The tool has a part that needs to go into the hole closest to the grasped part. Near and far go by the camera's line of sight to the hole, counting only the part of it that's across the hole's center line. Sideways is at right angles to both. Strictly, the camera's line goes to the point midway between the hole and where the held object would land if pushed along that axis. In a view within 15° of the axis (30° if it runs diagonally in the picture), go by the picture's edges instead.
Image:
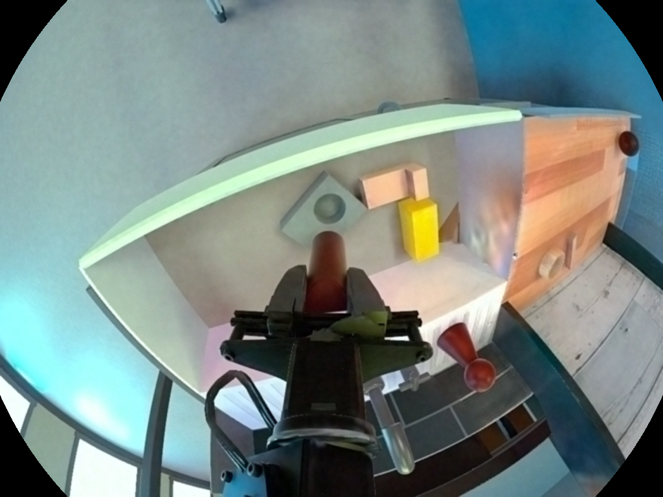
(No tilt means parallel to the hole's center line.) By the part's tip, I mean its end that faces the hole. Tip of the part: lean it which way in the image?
Left
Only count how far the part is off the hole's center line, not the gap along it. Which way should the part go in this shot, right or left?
It should go right.
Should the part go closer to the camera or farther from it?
Closer
